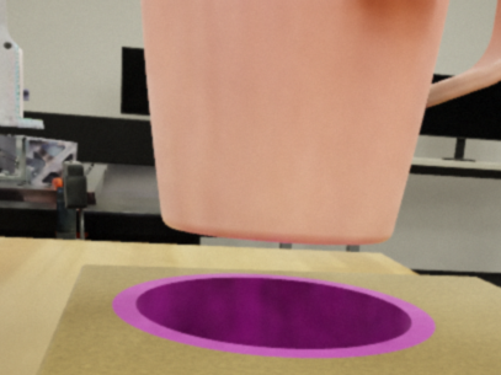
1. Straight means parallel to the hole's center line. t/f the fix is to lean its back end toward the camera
true
